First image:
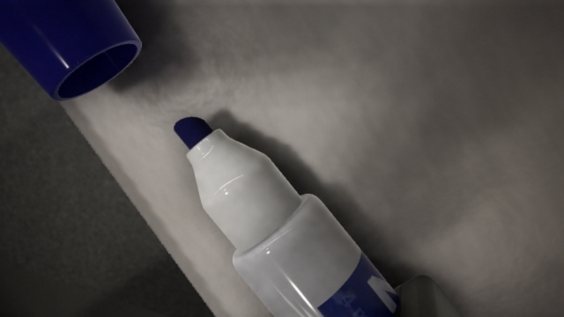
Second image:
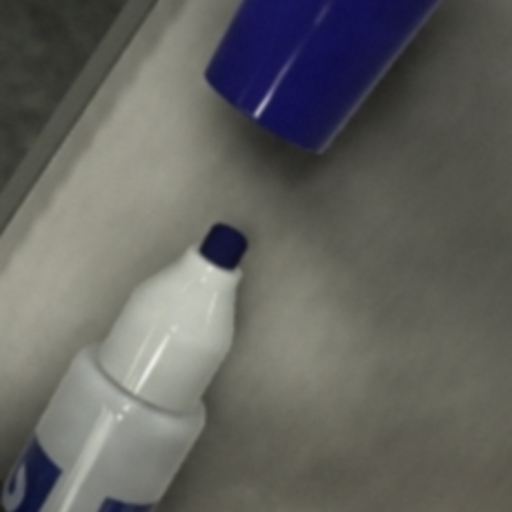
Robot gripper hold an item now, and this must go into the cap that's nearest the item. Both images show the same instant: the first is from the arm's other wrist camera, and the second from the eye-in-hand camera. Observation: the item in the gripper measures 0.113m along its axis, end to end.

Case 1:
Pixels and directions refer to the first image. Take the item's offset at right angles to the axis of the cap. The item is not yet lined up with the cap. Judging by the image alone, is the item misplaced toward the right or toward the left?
Toward the right
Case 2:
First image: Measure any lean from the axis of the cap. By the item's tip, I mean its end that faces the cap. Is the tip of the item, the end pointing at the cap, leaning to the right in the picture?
No
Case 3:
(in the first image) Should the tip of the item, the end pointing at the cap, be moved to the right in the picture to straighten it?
Yes
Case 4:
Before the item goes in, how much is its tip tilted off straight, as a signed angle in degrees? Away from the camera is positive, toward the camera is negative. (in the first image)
+3°
